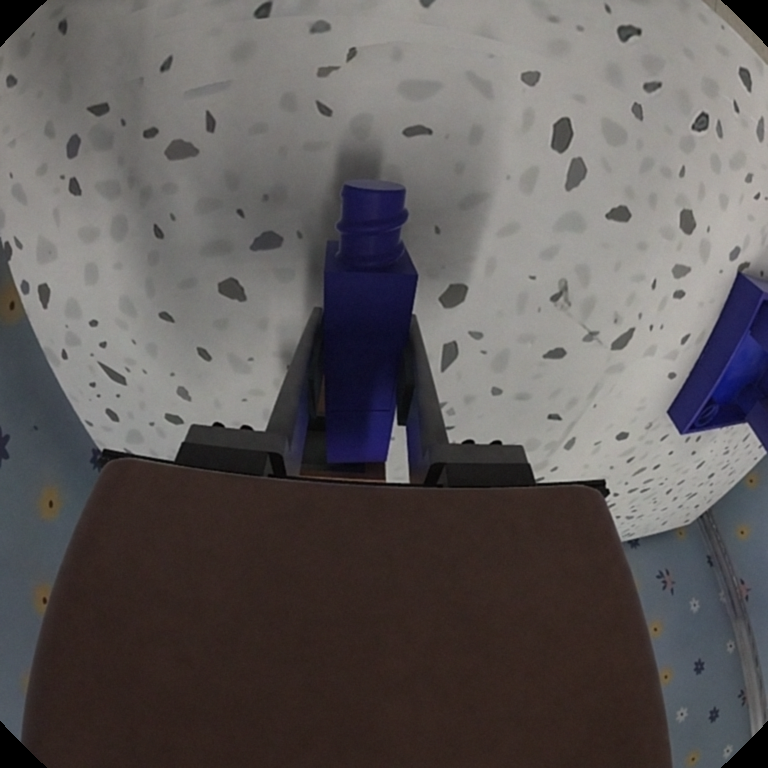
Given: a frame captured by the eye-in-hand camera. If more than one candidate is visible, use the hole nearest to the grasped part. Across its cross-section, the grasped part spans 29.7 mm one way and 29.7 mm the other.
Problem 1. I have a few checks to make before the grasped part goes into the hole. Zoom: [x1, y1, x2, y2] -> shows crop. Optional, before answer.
[230, 240, 500, 510]
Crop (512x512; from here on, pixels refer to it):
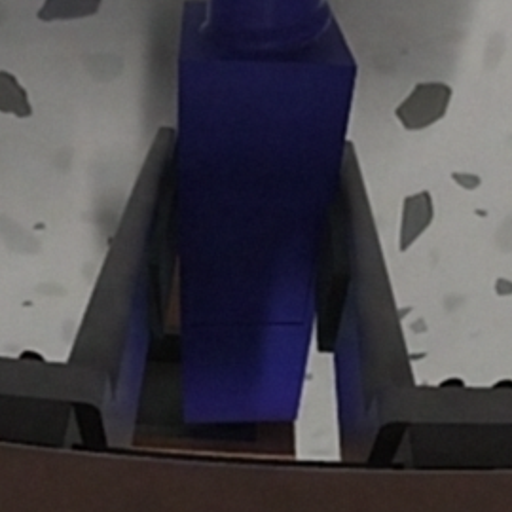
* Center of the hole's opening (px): (186, 378)
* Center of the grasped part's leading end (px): (237, 377)
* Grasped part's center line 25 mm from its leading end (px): (241, 315)
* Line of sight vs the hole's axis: 38°
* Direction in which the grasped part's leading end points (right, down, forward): [-0.10, 0.74, 0.67]
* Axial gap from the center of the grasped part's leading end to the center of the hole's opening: 2 mm
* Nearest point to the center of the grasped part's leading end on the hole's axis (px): (185, 374)
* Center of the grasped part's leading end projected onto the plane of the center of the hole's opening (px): (237, 382)
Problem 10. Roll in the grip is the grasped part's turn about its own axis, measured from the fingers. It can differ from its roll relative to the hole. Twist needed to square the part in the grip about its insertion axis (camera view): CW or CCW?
CW
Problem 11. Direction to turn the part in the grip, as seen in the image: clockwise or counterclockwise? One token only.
clockwise
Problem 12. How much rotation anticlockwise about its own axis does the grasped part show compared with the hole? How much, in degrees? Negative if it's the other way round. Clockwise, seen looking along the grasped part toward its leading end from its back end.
+5
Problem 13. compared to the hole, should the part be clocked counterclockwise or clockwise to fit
clockwise
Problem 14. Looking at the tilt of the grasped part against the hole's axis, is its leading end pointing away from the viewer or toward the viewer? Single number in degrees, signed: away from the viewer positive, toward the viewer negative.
0
